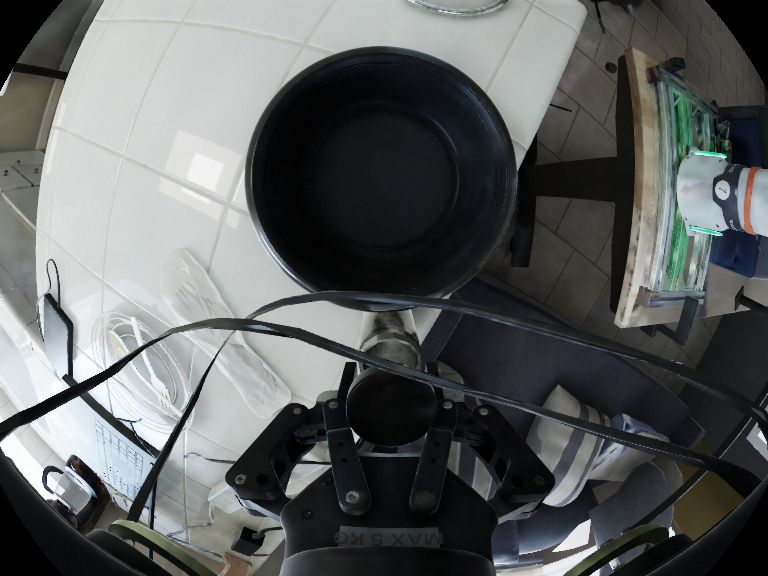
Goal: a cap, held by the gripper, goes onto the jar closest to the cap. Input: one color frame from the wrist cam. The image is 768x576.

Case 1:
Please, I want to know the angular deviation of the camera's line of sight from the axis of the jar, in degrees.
33
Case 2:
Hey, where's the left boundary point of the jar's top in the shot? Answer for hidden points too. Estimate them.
(358, 367)
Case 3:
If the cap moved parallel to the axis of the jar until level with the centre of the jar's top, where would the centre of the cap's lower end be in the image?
(389, 366)
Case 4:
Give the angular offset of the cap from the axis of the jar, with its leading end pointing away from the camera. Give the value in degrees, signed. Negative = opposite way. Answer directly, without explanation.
+10
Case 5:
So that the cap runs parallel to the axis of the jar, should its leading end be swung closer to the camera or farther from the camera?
Closer
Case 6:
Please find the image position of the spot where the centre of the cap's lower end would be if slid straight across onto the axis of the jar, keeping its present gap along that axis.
(391, 401)
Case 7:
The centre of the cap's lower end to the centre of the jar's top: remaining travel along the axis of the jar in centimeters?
3.33 cm
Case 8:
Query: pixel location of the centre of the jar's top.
(390, 366)
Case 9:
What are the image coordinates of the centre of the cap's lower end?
(391, 401)
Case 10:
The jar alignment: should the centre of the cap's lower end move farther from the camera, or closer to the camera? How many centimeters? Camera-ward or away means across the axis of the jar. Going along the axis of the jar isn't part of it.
0.01 cm closer
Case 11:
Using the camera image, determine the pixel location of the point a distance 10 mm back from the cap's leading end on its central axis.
(391, 411)
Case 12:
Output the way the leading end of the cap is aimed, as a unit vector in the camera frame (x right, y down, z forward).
[0.00, -0.14, 0.99]
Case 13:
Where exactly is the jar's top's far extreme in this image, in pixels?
(391, 391)
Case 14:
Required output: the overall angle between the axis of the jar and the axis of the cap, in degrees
10
